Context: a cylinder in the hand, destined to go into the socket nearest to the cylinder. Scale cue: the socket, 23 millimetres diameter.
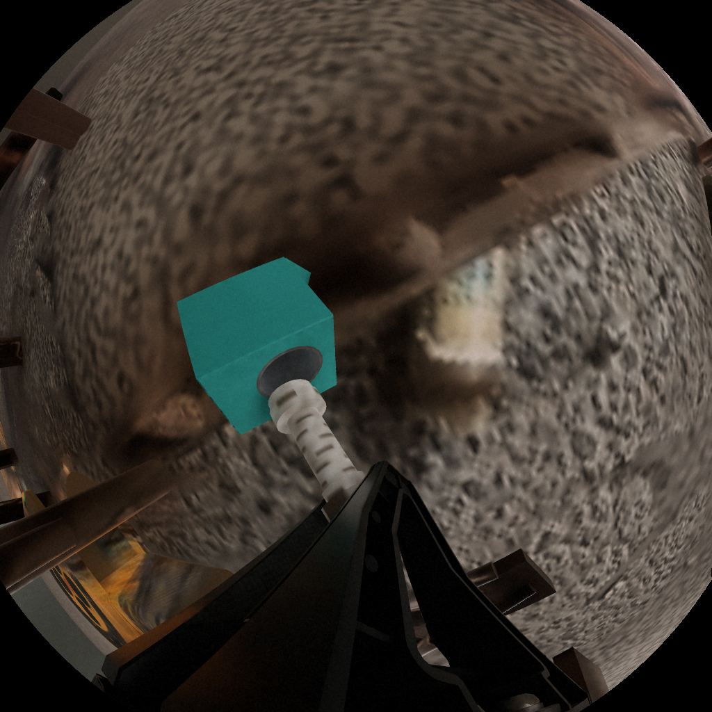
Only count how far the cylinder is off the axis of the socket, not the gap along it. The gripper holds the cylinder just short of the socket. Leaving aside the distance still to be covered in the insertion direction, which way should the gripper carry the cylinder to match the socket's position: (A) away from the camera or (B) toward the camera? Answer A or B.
B
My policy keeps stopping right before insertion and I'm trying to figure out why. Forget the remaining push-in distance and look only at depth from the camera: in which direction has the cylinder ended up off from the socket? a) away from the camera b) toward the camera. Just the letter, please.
a
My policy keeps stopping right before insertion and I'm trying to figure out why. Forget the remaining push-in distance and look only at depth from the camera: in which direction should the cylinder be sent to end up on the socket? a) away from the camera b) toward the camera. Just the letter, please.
b
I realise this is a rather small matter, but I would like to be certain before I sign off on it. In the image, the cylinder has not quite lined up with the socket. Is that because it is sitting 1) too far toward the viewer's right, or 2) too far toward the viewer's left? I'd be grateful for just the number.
2
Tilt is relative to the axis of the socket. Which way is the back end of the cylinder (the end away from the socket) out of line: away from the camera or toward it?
Toward it
